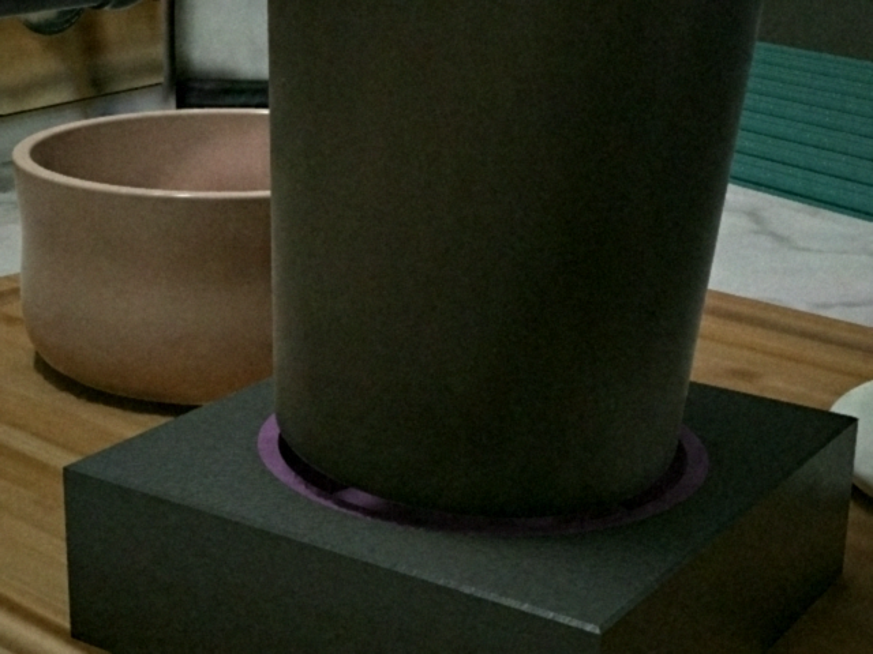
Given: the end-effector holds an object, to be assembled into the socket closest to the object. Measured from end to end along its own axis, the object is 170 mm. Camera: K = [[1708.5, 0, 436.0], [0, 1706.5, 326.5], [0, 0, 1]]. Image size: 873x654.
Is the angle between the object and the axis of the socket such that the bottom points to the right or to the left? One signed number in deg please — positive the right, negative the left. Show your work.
Bottom at (473, 430)
50 mm back along its center line: (495, 163)
If it were straight, that would be at (482, 158)
The difference has a component of 13.2 px to the right
At about 5.88 px/mm, that's 13.2 / 5.88 = 2.2 mm
Its back end leans asin(2.2 / 50) = 3° that way, so its bottom points to the left
Answer: -3
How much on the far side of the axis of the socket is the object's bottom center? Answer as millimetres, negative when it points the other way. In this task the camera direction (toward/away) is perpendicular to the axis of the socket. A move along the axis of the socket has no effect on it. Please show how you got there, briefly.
Bottom at (473, 430), socket at (481, 443)
Gap along the axis ≈ 4.2 mm
Pushed straight in, it lands at (472, 452)
Its miss has a component of 9.9 px nearer to the camera
Scale that way ≈ 2.05 px/mm
Offset = 9.9 / 2.05 = 4.8 mm
Answer: -4.8
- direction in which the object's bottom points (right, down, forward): [-0.07, 0.93, 0.36]
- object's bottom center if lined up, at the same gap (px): (482, 421)
